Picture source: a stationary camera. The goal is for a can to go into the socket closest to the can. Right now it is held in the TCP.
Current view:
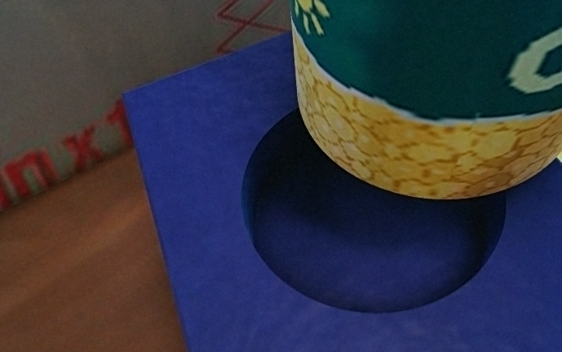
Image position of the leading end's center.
(429, 85)
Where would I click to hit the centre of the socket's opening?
(366, 187)
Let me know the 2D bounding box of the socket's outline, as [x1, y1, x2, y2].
[241, 89, 505, 311]
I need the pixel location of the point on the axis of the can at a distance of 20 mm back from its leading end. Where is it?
(446, 21)
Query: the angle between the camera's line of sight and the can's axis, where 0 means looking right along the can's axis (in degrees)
42°
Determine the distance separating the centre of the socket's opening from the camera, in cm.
13.2 cm
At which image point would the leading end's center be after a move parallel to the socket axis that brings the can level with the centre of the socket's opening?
(420, 126)
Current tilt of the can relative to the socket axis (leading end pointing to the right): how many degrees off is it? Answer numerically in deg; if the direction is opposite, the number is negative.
-2
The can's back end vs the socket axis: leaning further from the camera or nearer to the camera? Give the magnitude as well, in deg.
Nearer, 1°
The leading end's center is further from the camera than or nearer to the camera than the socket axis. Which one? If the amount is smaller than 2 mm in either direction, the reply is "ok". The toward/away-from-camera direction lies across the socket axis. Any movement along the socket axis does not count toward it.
Further
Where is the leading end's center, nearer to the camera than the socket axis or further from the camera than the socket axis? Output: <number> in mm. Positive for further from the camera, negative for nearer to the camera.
21.5
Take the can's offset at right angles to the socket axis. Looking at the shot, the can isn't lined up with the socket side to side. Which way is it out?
Right
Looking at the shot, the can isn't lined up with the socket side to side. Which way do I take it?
Left
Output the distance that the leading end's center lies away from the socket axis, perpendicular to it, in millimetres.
24.3 mm
